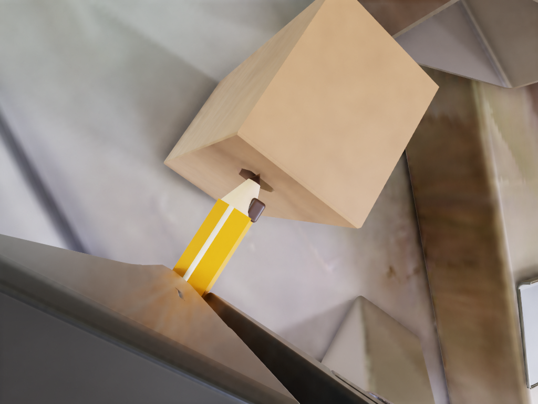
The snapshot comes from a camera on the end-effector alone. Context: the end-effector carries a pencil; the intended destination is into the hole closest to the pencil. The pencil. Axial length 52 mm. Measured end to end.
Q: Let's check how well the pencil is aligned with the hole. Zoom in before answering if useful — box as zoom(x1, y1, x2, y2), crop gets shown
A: zoom(150, 120, 370, 340)
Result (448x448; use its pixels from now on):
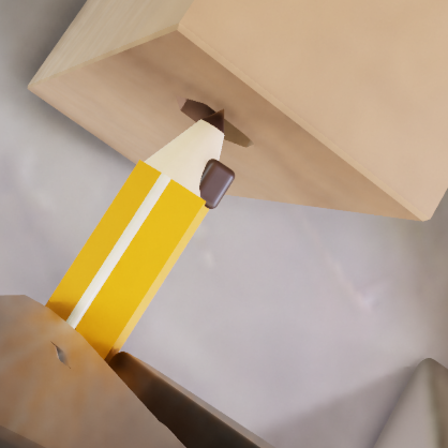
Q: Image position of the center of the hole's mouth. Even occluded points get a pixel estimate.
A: (212, 122)
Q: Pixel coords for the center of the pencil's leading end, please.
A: (224, 108)
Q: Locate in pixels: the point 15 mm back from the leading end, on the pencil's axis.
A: (152, 221)
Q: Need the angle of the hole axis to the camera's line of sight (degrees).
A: 77
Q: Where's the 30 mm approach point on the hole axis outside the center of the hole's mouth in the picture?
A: (77, 335)
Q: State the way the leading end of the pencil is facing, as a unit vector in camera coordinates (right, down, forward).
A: [0.53, -0.84, 0.09]
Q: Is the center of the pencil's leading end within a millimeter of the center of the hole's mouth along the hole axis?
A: yes
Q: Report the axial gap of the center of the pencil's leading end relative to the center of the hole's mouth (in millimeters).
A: 0.0
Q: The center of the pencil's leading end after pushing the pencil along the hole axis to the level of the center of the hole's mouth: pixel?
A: (224, 108)
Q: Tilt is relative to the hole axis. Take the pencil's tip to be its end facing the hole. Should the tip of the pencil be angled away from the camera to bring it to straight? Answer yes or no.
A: yes
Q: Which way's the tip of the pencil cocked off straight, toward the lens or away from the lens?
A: Toward
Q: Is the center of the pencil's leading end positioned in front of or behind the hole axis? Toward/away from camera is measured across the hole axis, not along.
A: in front
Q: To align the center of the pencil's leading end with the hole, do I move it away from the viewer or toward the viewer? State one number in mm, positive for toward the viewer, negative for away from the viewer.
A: -8.7
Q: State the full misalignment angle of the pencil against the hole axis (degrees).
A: 7
